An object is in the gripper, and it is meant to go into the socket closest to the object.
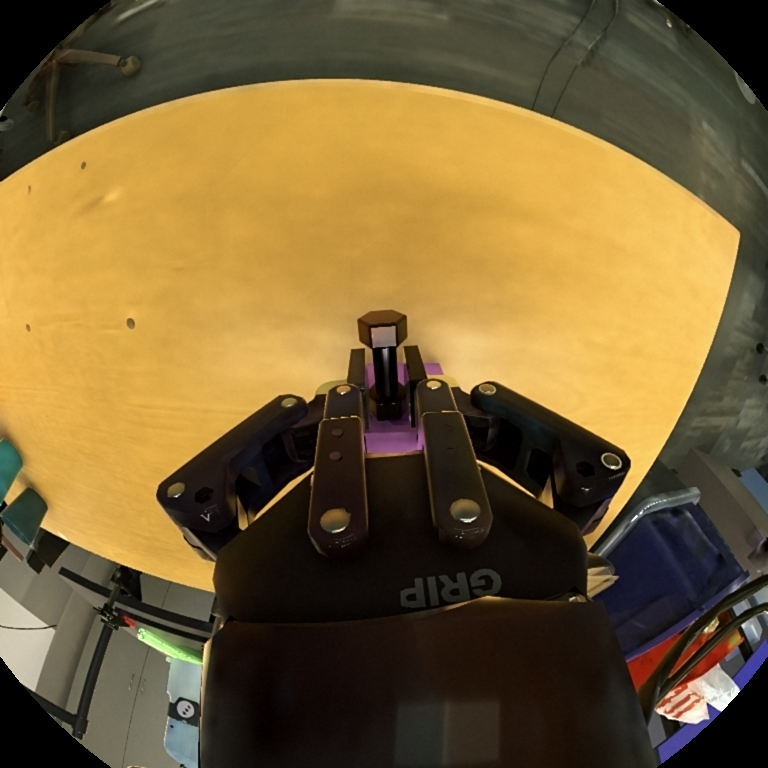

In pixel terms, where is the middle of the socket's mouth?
(405, 410)

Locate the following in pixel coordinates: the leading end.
(388, 410)

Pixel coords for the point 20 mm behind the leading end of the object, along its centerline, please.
(386, 375)

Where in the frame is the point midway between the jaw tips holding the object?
(385, 365)

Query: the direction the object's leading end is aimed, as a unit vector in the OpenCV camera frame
[0.06, 0.85, 0.52]

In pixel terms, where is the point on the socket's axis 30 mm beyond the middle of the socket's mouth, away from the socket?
(408, 356)

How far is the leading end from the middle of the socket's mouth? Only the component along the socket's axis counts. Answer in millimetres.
1.4 mm

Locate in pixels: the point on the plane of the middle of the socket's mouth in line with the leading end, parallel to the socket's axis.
(388, 412)

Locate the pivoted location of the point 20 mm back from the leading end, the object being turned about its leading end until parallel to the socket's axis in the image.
(389, 375)

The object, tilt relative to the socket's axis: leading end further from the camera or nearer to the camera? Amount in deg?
1.9° further

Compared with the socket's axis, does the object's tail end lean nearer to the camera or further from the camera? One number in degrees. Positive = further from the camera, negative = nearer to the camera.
-1.9

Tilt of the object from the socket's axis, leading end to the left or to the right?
right

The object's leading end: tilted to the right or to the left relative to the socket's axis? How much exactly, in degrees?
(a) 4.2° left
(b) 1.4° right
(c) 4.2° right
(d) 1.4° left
c

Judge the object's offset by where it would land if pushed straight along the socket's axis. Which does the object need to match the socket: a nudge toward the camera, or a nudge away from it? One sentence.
It needs a nudge away from the camera.

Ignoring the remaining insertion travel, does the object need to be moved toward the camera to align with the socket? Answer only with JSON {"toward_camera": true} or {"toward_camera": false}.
{"toward_camera": false}
